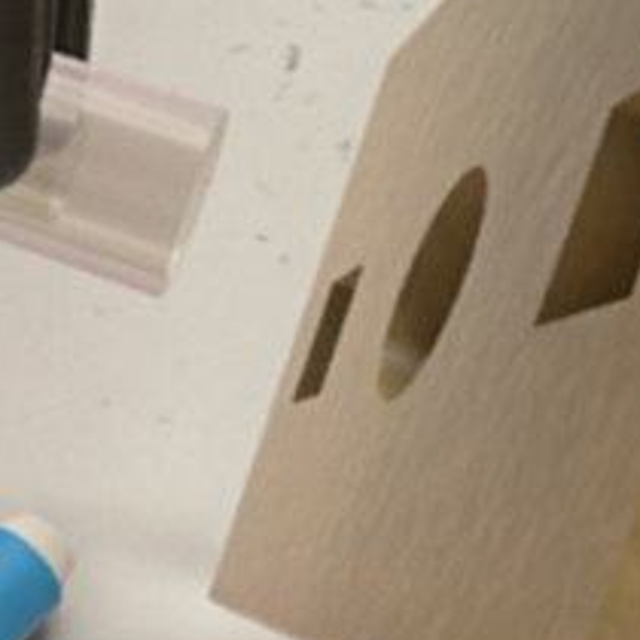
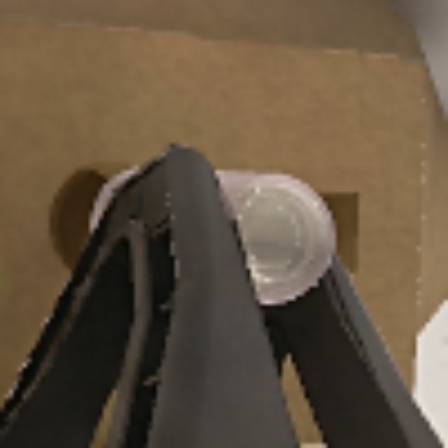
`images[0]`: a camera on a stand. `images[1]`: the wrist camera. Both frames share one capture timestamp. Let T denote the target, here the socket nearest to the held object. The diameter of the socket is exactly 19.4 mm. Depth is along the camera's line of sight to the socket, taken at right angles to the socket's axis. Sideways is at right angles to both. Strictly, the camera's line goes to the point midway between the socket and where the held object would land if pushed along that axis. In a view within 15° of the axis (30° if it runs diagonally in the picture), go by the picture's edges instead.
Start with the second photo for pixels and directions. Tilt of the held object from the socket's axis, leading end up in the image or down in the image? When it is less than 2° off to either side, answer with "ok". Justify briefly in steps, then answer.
Leading end at (140, 222)
30 mm back along its center line: (252, 235)
If it were straight, that would be at (220, 221)
The difference has a component of 14.5 px down in the image
At about 8.53 px/mm, that's 14.5 / 8.53 = 1.7 mm
Its rear end leans asin(1.7 / 30) = 3° that way, so its leading end points up in the image
Final answer: Up
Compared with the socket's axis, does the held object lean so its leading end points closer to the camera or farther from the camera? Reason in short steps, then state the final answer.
If it were straight, the held object would be seen about 18° from end-on
It's seen about 26° from end-on
Its rear end leans 26 - 18 = 8° farther from the camera, so its leading end points closer to the camera
Final answer: Closer
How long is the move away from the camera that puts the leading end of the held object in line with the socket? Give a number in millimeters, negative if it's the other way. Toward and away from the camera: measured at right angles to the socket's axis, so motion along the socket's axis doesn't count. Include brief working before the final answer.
The second photo: leading end at (140, 222), socket at (110, 223)
The first photo: leading end at (194, 206), socket at (429, 287)
Let g be the gap along the axis, d the offset away from the second photo's camera, and s the offset downward in the second photo
s ≈ -0.1 mm
In the second photo it looks 4.2 mm out along the axis: 0.28 g + 0.96 d = 4.2
In the first photo it looks 19.4 mm out along the axis: 0.97 g + 0.22 d + 0.06 s = 19.4
Solving: g = 20.4 mm, d = -1.6 mm
Final answer: +1.6
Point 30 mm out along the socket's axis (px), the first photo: (76, 174)
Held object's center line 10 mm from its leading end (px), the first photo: (77, 166)
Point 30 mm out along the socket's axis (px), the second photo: (175, 222)
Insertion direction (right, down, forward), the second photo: [-0.37, 0.00, 0.93]
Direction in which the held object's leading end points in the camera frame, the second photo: [-0.50, -0.05, 0.87]
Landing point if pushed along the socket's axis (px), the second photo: (100, 223)
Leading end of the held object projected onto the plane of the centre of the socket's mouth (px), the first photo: (435, 283)
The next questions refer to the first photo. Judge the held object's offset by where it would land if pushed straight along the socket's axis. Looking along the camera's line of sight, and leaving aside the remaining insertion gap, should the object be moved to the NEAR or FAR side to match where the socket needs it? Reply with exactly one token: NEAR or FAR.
FAR
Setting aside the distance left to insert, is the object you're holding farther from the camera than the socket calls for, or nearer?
Nearer
